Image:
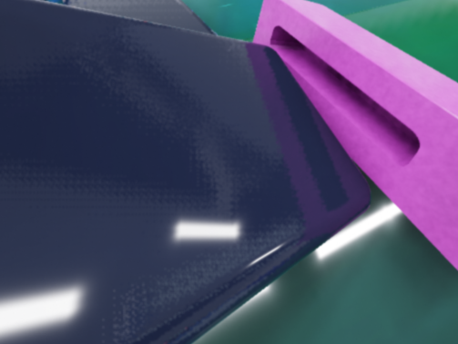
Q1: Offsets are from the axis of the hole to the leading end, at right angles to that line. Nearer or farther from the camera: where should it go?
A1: nearer
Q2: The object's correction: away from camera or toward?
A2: Toward the camera.
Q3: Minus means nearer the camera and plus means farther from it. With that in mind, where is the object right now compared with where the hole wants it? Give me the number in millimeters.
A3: +8 mm
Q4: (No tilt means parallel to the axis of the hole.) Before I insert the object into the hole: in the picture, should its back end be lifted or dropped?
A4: Dropped
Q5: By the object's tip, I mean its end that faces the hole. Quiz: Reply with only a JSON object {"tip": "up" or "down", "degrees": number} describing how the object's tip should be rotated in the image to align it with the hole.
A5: {"tip": "up", "degrees": 4}
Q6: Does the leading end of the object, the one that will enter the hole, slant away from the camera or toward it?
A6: away
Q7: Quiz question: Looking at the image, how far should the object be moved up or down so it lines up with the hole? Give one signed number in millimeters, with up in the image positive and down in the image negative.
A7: +12 mm
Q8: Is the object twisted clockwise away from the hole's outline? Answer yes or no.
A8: Yes
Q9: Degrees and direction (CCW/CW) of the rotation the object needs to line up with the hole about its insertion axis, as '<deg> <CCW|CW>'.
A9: 12 CCW
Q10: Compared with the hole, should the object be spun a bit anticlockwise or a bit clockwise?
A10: anticlockwise
